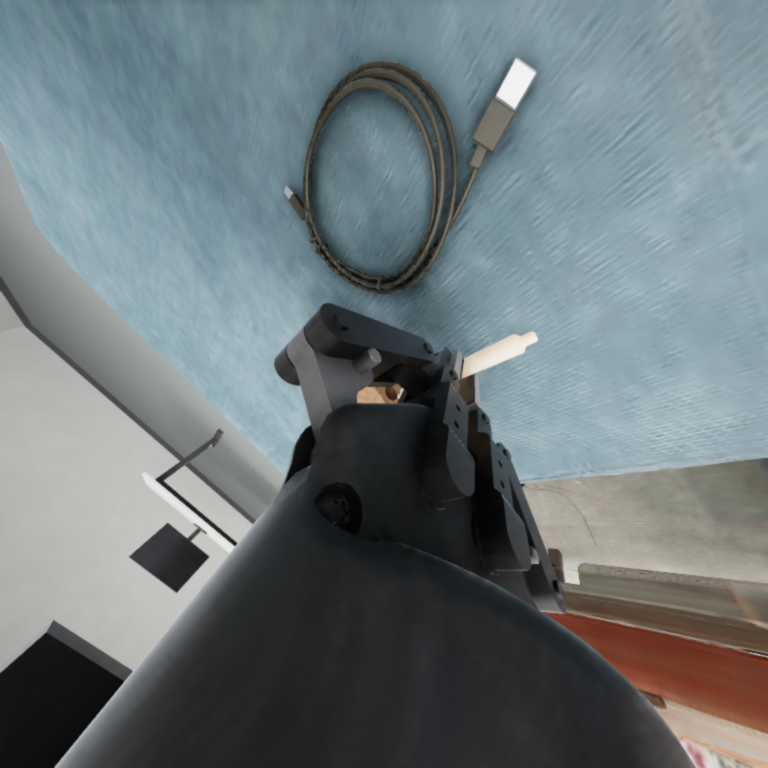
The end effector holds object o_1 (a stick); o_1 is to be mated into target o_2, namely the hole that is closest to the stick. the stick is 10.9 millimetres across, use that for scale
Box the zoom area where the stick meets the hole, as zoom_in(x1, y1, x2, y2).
zoom_in(350, 340, 450, 440)
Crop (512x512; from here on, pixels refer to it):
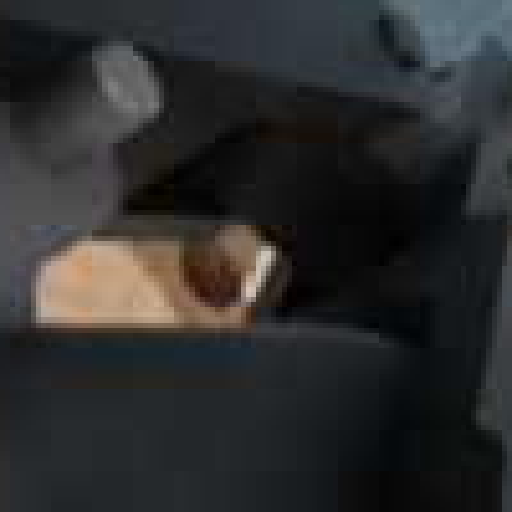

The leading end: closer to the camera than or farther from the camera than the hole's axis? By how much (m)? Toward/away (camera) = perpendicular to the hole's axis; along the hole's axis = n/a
farther, 0.0029 m

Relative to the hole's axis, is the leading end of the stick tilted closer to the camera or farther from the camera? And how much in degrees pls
farther, 3°
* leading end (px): (251, 293)
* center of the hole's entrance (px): (211, 272)
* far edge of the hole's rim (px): (234, 260)
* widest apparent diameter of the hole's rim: 82 px
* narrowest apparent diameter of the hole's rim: 53 px
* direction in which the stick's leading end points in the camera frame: [-0.63, 0.35, 0.69]
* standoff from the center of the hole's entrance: 0.0027 m
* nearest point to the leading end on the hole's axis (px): (223, 265)
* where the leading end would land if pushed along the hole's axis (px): (239, 300)
